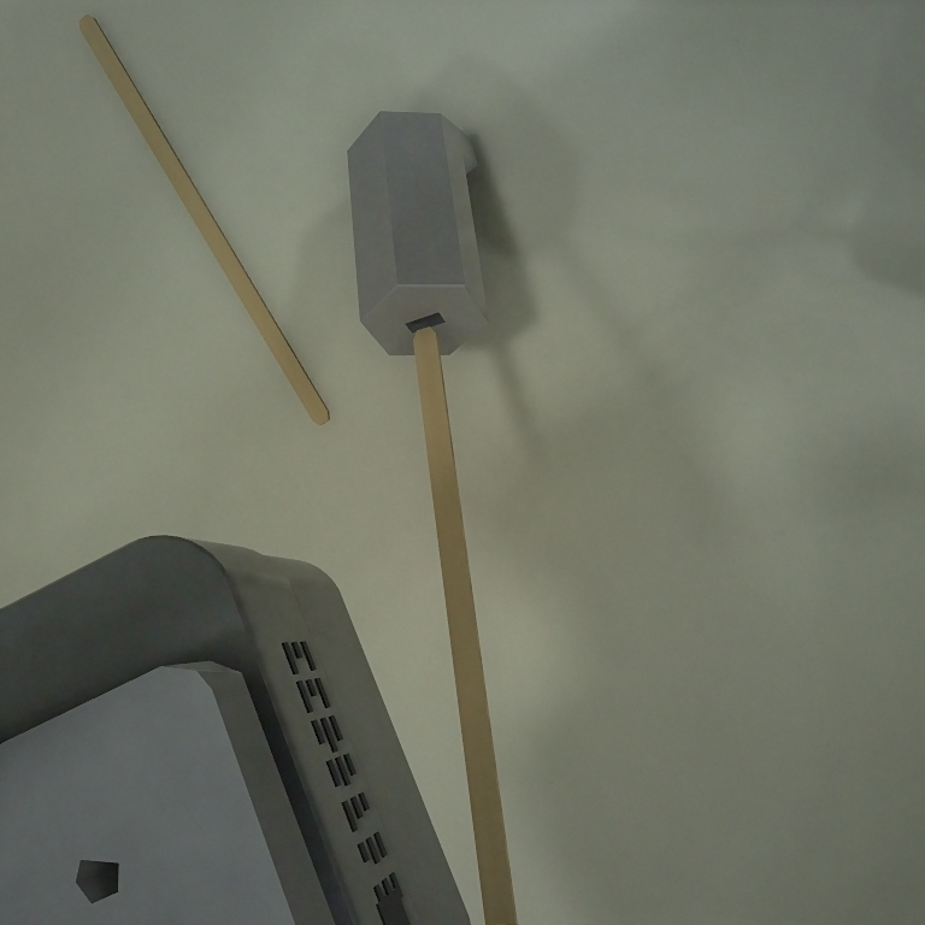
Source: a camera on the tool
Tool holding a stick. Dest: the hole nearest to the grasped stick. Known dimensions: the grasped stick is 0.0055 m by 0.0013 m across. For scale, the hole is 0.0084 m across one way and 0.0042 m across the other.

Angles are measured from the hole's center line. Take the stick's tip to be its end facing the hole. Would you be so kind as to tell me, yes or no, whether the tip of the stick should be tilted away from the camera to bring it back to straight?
Yes
